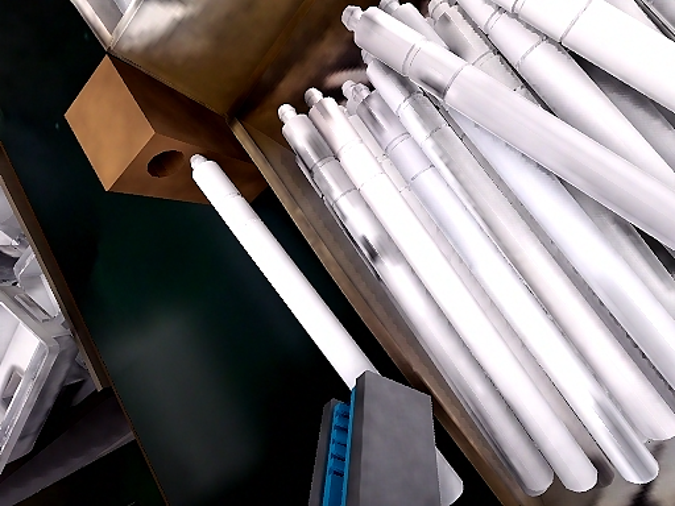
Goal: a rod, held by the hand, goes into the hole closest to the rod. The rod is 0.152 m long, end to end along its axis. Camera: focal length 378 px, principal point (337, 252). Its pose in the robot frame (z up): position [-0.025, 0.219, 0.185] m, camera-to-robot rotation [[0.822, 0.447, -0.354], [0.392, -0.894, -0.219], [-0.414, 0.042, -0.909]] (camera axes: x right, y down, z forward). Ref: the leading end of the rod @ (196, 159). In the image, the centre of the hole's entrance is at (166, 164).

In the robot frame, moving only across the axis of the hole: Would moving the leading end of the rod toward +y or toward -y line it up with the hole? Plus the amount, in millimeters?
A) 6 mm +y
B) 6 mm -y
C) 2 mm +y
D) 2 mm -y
B

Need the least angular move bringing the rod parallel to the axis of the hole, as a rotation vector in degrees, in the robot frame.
[2, 5, -8]

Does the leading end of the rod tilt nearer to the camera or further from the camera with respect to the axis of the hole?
further

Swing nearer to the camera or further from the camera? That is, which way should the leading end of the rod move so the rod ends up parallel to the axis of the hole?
nearer

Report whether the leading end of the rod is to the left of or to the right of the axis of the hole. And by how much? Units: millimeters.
right, 11 mm

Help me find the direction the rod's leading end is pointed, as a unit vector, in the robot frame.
[-0.94, 0.33, -0.09]

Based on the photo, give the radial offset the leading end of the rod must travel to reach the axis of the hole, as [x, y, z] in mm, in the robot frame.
[-3.3, -6.5, 9.2]

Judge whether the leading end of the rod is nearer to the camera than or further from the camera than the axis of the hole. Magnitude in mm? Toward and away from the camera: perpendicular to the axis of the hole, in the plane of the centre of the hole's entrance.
further, 4 mm

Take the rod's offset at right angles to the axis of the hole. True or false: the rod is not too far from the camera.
False

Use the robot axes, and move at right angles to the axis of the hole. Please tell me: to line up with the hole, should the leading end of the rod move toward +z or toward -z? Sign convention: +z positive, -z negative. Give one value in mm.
9

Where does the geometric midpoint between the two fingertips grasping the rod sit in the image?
(374, 404)

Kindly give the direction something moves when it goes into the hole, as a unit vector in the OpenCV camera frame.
[-0.56, -0.80, 0.22]

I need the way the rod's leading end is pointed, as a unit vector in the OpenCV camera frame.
[-0.61, -0.72, 0.34]

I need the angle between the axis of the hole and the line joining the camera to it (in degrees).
54.2°

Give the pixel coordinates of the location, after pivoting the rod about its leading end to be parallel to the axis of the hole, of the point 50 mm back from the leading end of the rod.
(256, 254)

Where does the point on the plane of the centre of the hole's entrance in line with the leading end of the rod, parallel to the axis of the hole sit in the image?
(194, 156)

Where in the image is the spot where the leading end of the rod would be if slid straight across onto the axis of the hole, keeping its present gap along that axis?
(168, 167)

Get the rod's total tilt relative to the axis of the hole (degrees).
9.2°
